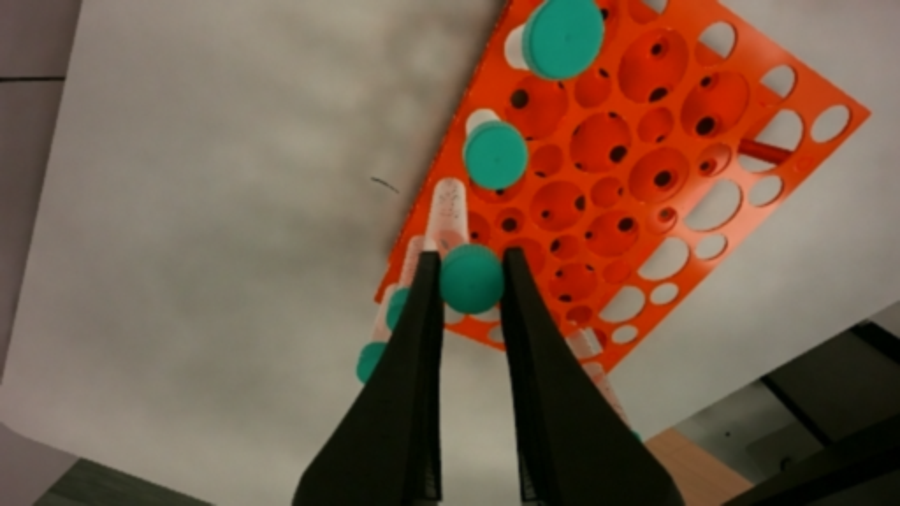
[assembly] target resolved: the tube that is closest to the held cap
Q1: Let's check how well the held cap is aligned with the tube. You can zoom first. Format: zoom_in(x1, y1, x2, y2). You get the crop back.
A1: zoom_in(340, 170, 520, 350)
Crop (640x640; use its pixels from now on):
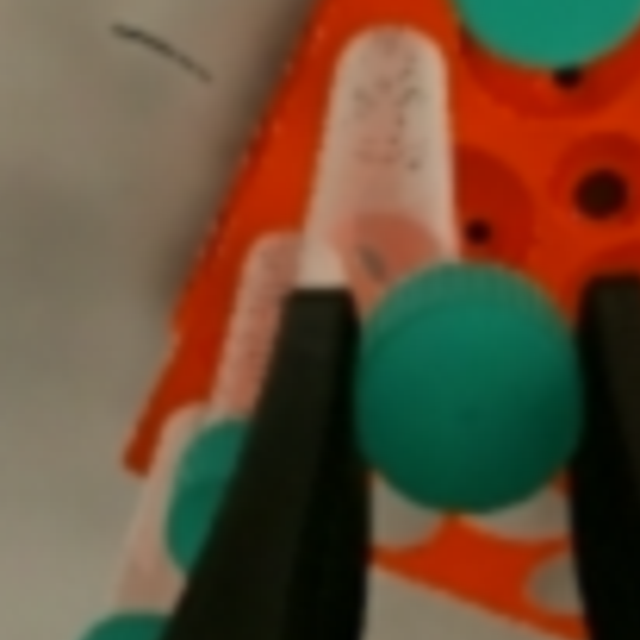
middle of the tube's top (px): (377, 278)
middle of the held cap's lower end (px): (465, 368)
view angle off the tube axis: 28 degrees
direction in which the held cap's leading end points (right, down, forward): [0.05, -0.31, 0.95]
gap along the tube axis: 14.3 mm
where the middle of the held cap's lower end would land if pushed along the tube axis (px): (460, 294)
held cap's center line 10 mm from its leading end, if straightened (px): (469, 430)
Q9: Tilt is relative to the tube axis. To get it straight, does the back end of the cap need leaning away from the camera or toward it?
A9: Away from the camera
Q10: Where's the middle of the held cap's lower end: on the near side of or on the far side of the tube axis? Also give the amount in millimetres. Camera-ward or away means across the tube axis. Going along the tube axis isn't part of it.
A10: 1.9 mm to the far side
